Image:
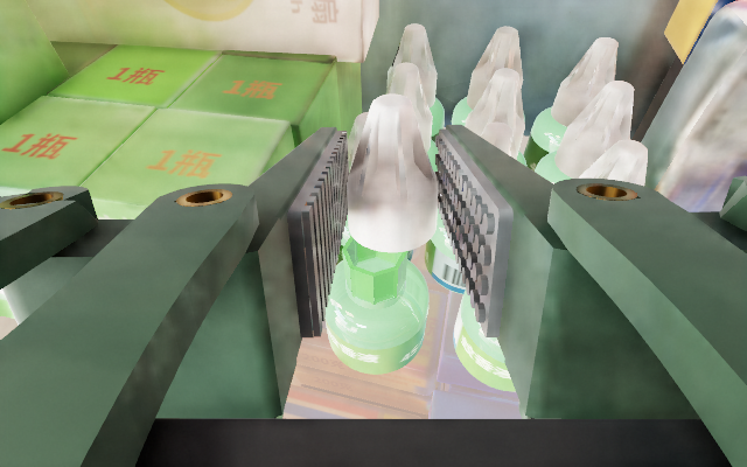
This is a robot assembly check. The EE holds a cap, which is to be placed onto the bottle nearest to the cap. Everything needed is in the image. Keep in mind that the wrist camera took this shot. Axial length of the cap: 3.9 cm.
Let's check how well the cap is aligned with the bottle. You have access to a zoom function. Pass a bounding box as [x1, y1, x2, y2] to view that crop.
[250, 10, 540, 300]
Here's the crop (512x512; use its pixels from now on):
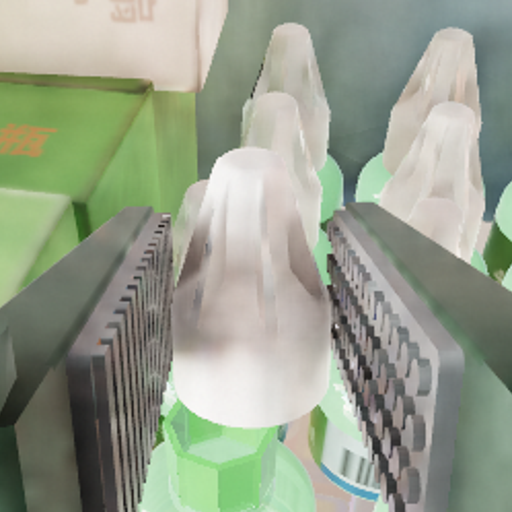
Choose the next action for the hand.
Tilt the cap's upper end 8° nearer to the camera, pivoting on its bottom. Move the cap 5.4 mm to the left. Then slide it straight on.
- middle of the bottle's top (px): (220, 423)
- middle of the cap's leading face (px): (251, 377)
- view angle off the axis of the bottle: 40°
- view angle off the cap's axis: 52°
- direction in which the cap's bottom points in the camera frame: [0.03, 0.77, 0.63]
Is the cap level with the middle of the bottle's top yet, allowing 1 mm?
no
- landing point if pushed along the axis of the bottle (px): (249, 421)
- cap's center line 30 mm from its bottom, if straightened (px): (255, 234)
